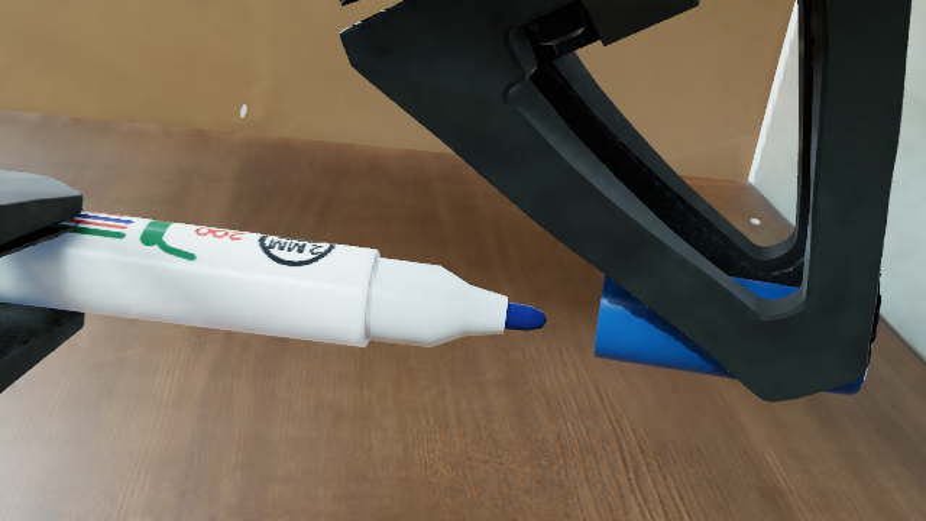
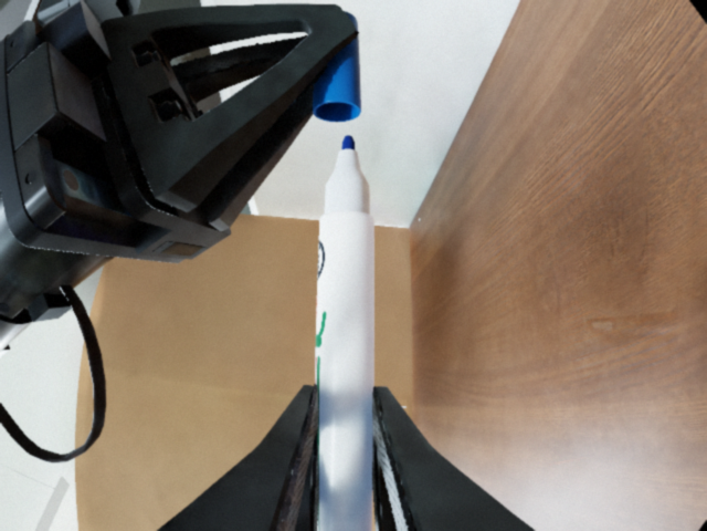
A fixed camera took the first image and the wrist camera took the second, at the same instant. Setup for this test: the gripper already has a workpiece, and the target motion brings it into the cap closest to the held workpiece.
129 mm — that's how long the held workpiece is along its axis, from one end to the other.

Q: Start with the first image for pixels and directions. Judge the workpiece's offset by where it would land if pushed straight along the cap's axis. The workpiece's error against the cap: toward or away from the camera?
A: Away

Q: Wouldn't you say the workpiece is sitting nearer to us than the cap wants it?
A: No

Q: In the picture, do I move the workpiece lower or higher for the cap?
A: Move it higher in the picture.

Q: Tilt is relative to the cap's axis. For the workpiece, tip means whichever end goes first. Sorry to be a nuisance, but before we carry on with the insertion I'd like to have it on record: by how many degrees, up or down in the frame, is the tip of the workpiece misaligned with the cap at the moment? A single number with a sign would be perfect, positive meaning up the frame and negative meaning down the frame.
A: +1.7°

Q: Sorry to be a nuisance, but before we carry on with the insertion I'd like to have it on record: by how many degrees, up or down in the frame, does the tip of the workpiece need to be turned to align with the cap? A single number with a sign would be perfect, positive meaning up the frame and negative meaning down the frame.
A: -1.7°

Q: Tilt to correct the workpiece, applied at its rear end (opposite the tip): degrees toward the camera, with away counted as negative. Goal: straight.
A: -8.0°
